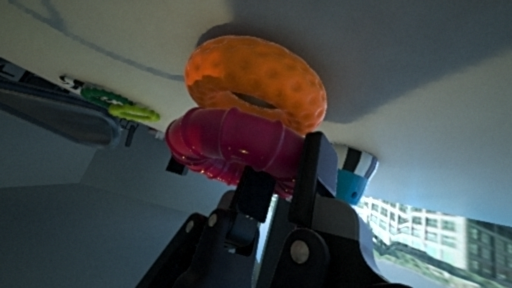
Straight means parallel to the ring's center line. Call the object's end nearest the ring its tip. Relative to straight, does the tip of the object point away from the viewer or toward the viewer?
away

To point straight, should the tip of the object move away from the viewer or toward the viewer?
toward

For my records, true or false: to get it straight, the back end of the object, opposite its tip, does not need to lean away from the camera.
False

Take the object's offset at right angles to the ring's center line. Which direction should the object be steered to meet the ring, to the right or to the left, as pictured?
It should be steered to the left.

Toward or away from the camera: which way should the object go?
Toward the camera

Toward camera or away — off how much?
8 mm away from the camera.
